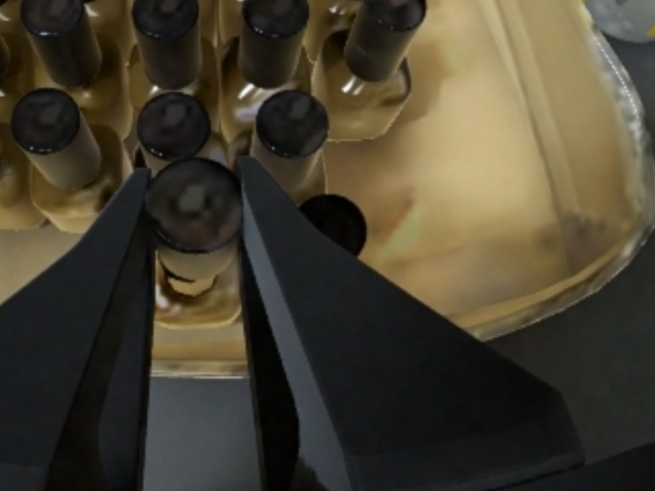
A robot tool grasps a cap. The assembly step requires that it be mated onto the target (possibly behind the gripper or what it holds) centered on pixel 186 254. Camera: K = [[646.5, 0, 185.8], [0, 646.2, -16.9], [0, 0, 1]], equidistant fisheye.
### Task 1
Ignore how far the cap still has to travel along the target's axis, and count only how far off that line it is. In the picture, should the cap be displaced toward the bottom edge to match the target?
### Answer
Yes
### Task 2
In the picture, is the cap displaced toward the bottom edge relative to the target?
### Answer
No
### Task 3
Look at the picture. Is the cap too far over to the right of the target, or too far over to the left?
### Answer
right
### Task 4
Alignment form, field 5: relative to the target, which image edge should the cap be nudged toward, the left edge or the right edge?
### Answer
Left edge
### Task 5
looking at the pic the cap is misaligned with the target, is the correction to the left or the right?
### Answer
to the left
